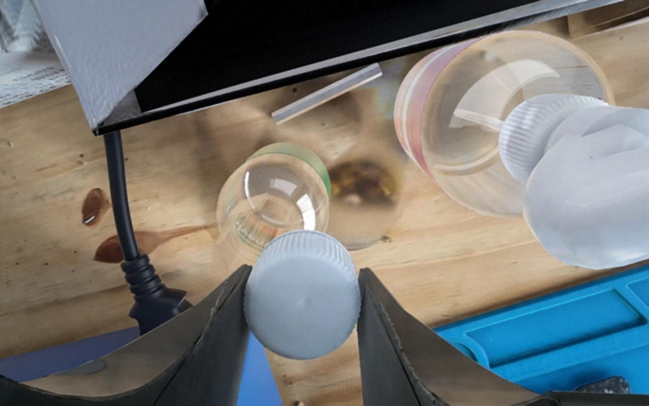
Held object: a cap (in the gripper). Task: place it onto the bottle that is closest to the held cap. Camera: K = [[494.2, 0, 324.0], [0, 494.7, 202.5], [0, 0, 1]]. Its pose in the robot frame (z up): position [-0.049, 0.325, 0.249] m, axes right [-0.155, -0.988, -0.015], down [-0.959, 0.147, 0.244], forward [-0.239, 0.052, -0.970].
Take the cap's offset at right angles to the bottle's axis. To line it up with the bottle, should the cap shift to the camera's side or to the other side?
the camera's side
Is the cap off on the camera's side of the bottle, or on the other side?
the other side
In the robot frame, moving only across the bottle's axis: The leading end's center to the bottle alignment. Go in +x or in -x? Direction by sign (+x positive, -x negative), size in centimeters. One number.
1.03
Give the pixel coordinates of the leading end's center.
(304, 279)
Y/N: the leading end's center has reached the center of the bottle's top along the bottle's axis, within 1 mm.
No
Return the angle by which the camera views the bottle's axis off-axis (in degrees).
21.1
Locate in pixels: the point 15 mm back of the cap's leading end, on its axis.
(302, 296)
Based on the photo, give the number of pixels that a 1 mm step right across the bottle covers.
3.2
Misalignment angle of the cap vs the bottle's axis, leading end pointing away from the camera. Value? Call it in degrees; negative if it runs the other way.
5.0
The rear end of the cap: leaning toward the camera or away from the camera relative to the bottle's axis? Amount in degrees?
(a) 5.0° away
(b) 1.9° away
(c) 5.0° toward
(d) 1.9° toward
c
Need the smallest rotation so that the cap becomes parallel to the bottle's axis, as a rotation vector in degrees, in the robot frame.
[-2, -5, 0]
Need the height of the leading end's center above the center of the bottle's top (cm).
0.68
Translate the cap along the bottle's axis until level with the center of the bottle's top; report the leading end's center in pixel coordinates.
(305, 271)
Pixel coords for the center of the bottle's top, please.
(256, 247)
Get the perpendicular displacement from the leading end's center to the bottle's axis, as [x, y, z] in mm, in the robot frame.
[10.3, 14.2, 0.0]
